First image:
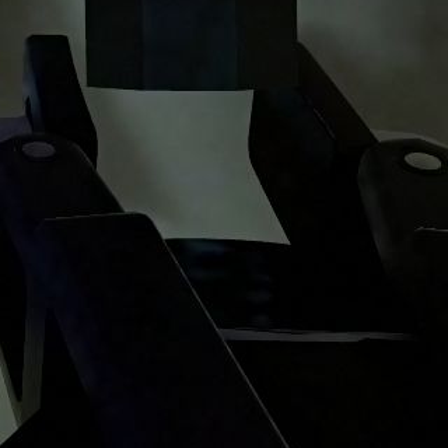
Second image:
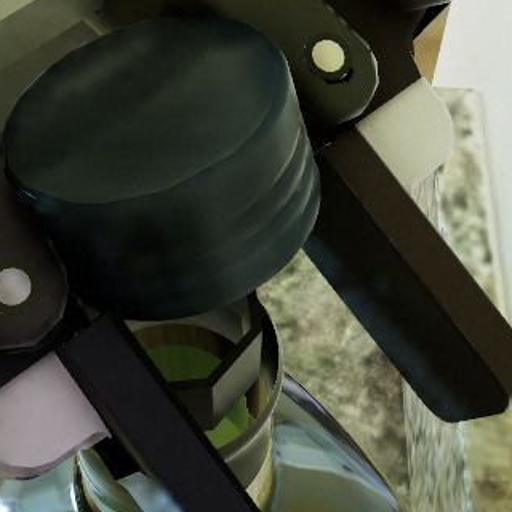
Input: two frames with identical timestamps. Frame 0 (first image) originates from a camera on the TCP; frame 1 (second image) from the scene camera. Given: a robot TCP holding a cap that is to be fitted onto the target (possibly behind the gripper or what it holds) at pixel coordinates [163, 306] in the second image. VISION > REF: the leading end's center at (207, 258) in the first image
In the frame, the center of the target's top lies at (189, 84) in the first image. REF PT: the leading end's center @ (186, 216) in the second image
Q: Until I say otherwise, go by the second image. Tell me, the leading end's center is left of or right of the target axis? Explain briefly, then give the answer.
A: Leading end at (186, 216), target at (163, 306)
Gap along the axis ≈ 22.8 mm
Pushed straight on, it lands at (190, 309)
Its miss has a component of 26.3 px right
Scale that way ≈ 7.56 px/mm
Offset = 26.3 / 7.56 = 3.5 mm
Final answer: Right
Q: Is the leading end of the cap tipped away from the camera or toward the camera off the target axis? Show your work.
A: If it were straight, the cap would be seen about 33° from end-on
It's seen about 49° from end-on
Its rear end leans 49 - 33 = 16° away from the camera, so its leading end points toward the camera
Final answer: Toward
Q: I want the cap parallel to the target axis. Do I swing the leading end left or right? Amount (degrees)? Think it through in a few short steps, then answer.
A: Leading end at (186, 216)
10 mm back along its center line: (160, 152)
If it were straight, that would be at (184, 166)
The difference has a component of 22.6 px left
At about 9.12 px/mm, that's 22.6 / 9.12 = 2.5 mm
Its rear end leans asin(2.5 / 10) = 14° that way, so its leading end points right
Final answer: 14° left
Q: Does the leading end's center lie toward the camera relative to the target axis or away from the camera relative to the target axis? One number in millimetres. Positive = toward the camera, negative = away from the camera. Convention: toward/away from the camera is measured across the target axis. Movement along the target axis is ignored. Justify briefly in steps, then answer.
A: The second image: leading end at (186, 216), target at (163, 306)
The first image: leading end at (207, 258), target at (189, 84)
Let g be the gap along the axis, d the offset away from the second image's camera, and s the offset to the right in the second image
s ≈ 3.5 mm
In the second image it looks 10.2 mm out along the axis: 0.48 g + 0.88 d - 0.02 s = 10.2
In the first image it looks 22.5 mm out along the axis: 1.0 g + 0.04 d - 0.04 s = 22.5
Solving: g = 22.7 mm, d = -0.7 mm
Final answer: +0.7
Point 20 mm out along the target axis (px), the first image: (192, 241)
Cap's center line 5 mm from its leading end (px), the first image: (209, 298)
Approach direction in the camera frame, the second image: [-0.04, 0.53, 0.85]
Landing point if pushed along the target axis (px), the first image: (203, 83)
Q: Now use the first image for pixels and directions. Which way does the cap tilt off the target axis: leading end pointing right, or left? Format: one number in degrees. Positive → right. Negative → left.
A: -1
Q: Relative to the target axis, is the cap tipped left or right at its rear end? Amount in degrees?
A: 1° right
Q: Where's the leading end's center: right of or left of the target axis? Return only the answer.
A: Right
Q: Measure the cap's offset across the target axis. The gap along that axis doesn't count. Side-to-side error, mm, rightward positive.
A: 1.8 mm
